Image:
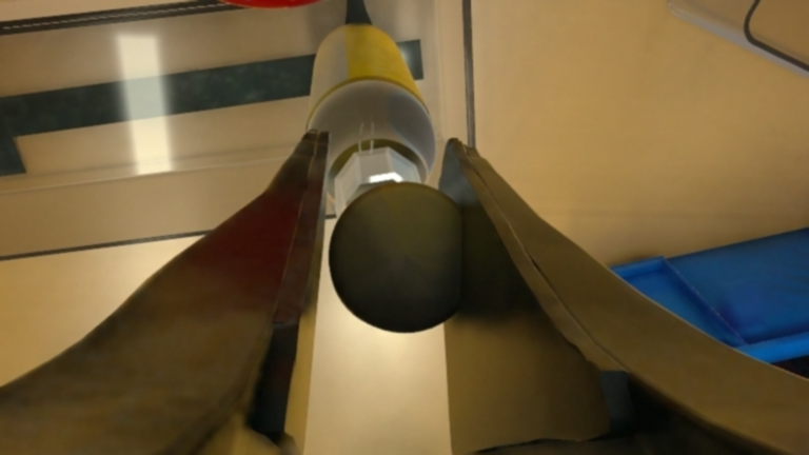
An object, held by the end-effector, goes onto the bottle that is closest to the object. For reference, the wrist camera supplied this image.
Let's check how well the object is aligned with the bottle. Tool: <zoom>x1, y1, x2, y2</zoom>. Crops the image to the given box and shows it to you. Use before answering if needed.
<zoom>230, 150, 500, 420</zoom>
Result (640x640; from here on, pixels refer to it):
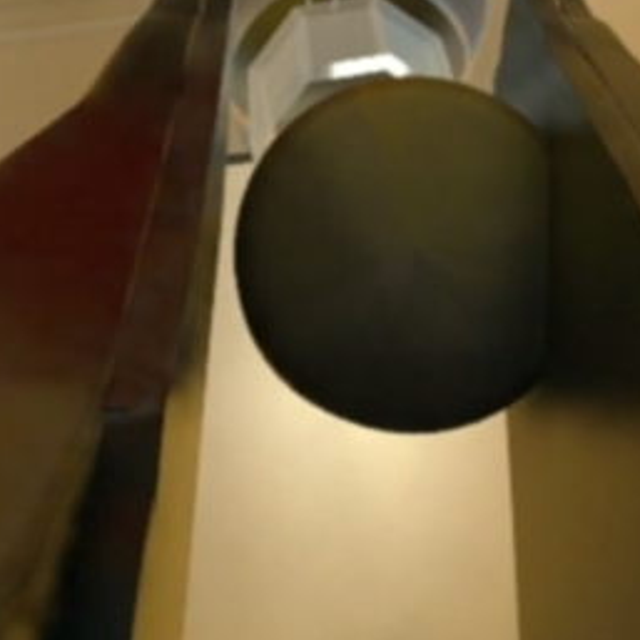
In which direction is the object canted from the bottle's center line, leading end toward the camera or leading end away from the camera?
away
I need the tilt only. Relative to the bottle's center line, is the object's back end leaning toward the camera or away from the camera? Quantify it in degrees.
toward, 36 degrees
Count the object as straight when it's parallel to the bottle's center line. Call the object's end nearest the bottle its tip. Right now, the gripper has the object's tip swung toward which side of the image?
Left
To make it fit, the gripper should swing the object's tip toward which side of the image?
Right
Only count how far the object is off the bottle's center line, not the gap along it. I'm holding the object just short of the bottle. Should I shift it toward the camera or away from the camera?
I should shift it toward the camera.
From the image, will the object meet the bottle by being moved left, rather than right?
Yes
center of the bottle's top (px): [361, 157]
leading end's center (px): [392, 270]
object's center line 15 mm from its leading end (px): [411, 254]
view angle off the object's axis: 7 degrees
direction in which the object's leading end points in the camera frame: [-0.11, 0.14, 0.98]
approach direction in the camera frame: [-0.10, -0.47, 0.88]
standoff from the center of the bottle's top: 12.1 mm
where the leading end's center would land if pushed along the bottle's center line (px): [380, 203]
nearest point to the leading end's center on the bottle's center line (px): [372, 221]
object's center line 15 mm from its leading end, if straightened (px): [410, 370]
